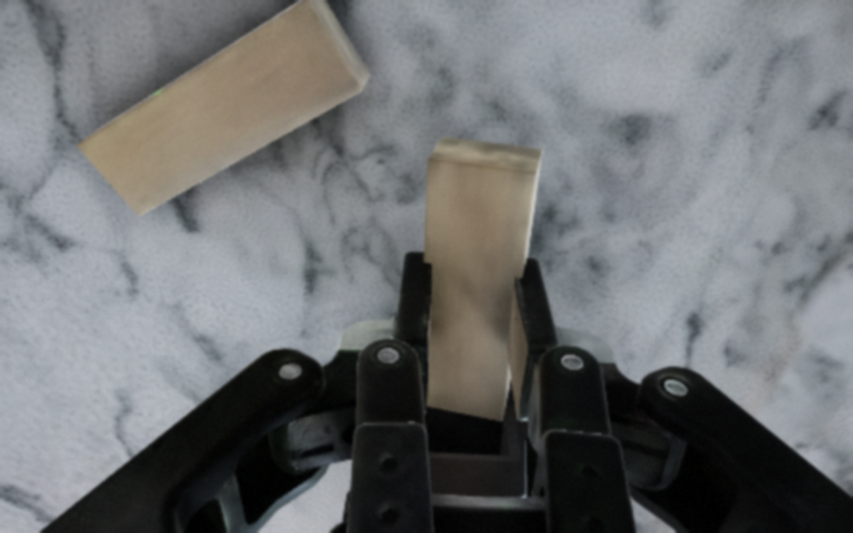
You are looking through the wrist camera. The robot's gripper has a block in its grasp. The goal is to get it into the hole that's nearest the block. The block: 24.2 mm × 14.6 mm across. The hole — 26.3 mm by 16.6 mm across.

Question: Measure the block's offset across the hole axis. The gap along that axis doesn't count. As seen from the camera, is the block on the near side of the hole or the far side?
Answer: far
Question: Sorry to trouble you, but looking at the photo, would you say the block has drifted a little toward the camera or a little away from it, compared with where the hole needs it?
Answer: away
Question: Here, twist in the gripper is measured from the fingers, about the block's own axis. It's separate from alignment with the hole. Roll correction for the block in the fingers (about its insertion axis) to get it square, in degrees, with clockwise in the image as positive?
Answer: -13°
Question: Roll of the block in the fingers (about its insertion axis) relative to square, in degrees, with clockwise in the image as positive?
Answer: 13°
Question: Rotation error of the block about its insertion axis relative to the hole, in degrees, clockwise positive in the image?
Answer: +12
